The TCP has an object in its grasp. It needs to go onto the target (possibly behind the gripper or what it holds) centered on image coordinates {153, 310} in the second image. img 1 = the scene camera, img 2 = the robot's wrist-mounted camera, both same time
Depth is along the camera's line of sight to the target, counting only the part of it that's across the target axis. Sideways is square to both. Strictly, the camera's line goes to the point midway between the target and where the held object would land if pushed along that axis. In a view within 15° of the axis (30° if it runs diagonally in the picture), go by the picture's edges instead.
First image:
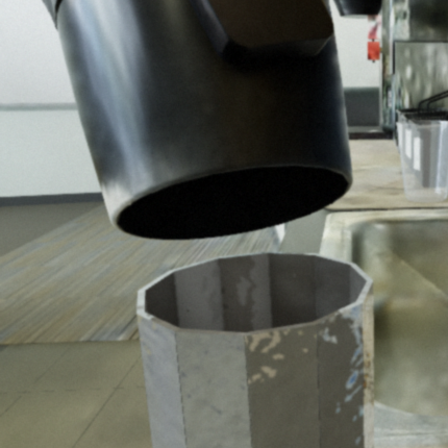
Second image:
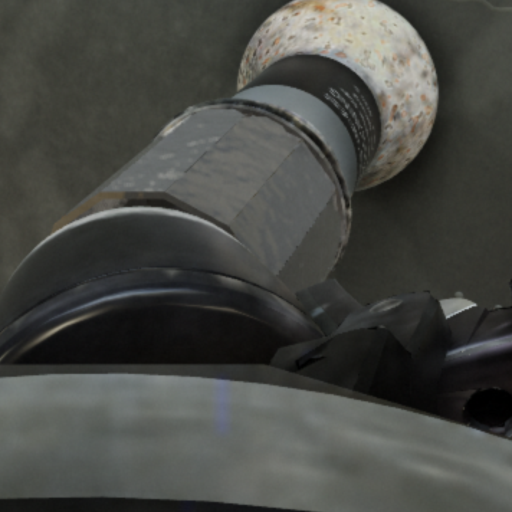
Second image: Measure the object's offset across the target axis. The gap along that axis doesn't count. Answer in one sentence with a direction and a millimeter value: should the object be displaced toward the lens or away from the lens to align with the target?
It should be displaced 4.8 mm away from the lens.

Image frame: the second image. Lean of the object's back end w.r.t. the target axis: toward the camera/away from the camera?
Toward

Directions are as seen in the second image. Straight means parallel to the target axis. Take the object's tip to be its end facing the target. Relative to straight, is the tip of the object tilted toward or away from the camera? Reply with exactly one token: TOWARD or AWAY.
AWAY

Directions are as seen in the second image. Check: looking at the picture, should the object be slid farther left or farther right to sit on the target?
Farther left

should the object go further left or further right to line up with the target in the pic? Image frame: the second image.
further left

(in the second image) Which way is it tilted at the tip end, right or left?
left
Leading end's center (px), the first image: (240, 208)
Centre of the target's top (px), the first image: (258, 285)
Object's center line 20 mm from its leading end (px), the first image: (223, 123)
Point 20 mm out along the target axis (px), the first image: (252, 194)
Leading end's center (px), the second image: (139, 344)
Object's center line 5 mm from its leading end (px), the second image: (141, 356)
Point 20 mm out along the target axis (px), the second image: (107, 364)
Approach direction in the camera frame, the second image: [0.35, -0.43, 0.83]
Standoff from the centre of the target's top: 16.2 mm
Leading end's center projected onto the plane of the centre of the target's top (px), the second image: (175, 301)
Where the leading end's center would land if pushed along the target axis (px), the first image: (245, 279)
